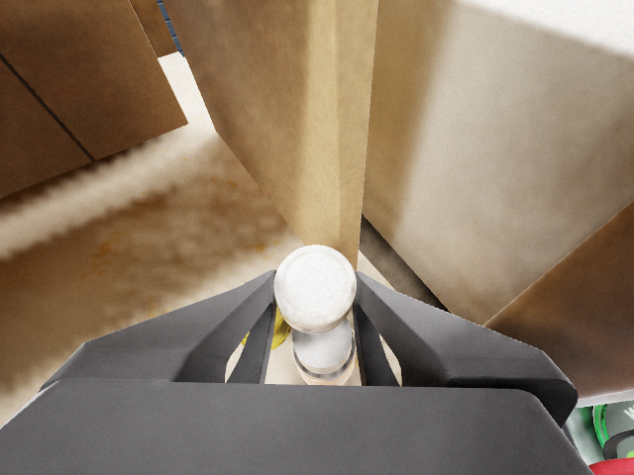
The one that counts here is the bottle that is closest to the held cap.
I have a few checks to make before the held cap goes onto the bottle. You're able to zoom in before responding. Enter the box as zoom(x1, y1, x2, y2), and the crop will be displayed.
zoom(210, 190, 420, 400)
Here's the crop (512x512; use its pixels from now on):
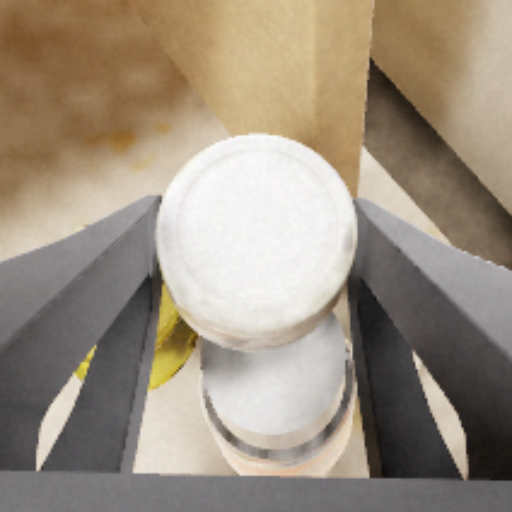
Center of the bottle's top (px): (273, 353)
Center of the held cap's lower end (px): (255, 252)
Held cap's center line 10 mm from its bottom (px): (256, 232)
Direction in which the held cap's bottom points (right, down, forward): [-0.01, 0.49, 0.87]
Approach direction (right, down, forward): [0.08, 0.58, 0.81]
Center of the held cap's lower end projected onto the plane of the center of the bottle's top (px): (259, 269)
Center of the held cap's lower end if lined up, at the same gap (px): (270, 339)
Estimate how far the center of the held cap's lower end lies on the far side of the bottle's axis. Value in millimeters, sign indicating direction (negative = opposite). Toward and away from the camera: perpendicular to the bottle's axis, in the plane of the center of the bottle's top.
15
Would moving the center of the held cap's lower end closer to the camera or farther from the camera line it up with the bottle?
Closer
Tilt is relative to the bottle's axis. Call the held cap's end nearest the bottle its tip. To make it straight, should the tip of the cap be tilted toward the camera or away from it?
The tip should be tilted 7° toward the camera.
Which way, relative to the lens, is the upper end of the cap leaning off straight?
Toward the lens
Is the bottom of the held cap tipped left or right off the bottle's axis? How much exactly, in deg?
4° left
